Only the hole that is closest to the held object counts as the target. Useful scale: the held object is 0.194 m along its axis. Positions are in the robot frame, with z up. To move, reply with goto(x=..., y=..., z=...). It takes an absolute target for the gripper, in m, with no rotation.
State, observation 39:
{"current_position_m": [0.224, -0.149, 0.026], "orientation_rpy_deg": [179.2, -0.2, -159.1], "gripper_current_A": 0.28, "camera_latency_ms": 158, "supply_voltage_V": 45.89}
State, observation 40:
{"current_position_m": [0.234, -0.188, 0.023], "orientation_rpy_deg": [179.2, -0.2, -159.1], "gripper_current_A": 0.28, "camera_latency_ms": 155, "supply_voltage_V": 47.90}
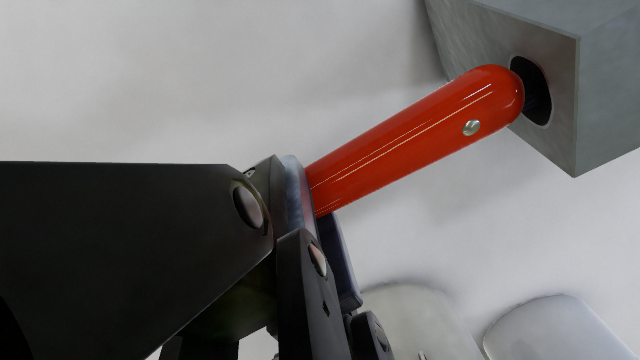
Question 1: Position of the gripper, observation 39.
[0.224, -0.149, 0.026]

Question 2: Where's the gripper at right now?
[0.234, -0.188, 0.023]
